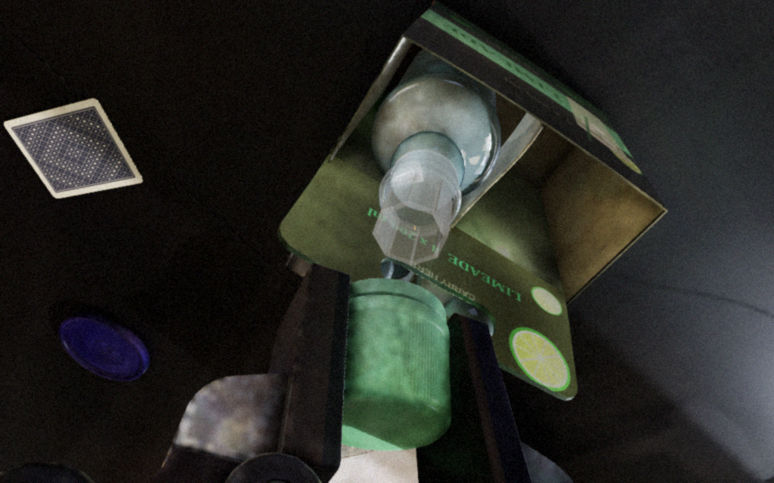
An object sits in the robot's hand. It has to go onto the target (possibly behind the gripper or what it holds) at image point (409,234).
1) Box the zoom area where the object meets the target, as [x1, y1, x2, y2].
[160, 73, 570, 483]
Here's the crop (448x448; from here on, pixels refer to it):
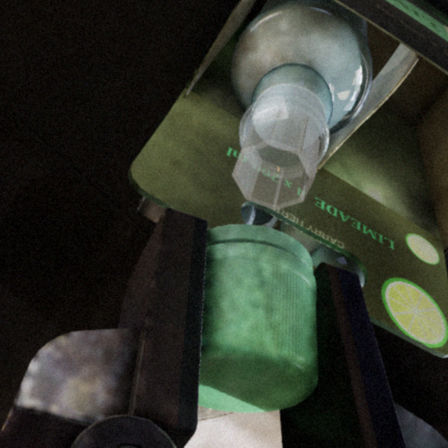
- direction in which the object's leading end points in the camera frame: [0.05, -0.72, 0.70]

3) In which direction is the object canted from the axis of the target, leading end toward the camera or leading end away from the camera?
toward

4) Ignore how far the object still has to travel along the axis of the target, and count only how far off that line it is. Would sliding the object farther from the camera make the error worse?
No

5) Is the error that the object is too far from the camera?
No
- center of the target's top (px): [272, 176]
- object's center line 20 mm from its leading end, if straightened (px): [221, 353]
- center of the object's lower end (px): [245, 265]
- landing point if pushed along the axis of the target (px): [272, 169]
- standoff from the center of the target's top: 34.6 mm
